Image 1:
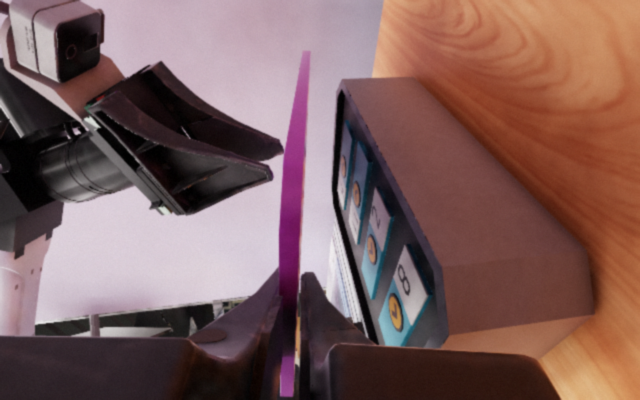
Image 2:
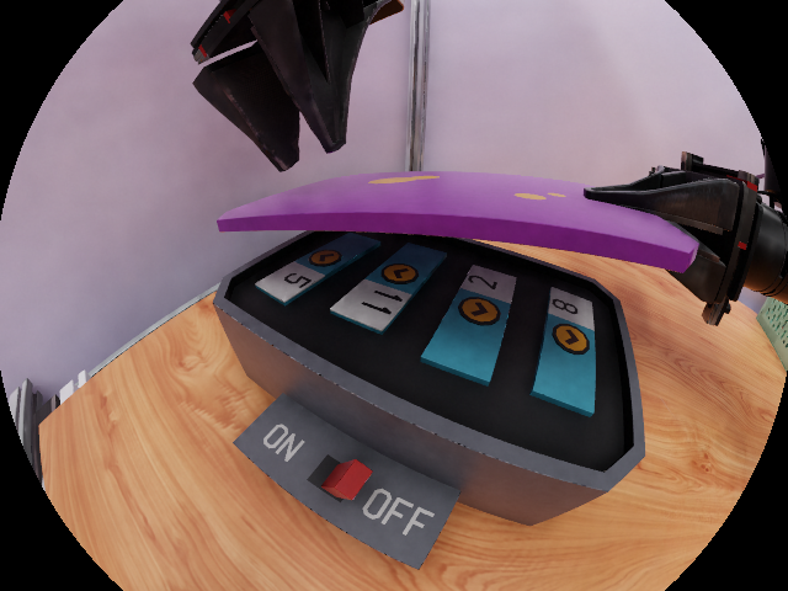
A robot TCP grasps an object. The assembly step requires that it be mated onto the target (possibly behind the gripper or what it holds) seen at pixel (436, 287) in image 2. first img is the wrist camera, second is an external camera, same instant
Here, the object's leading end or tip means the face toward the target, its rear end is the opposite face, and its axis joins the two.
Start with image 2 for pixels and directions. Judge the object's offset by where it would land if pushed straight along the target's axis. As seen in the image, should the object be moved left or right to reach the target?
Right

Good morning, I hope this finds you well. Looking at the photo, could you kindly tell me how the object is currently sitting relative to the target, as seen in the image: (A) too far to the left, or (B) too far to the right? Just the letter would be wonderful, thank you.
A

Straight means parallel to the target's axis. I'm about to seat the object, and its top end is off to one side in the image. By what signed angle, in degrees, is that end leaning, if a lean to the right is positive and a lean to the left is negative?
-7°

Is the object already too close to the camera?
No

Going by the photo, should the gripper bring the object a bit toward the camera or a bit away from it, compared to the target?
A bit toward the camera, 27.1 mm.

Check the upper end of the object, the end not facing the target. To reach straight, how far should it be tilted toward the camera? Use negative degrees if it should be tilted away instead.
5°

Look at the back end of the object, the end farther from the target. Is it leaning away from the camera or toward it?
Away

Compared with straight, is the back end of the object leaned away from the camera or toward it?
Away from the camera
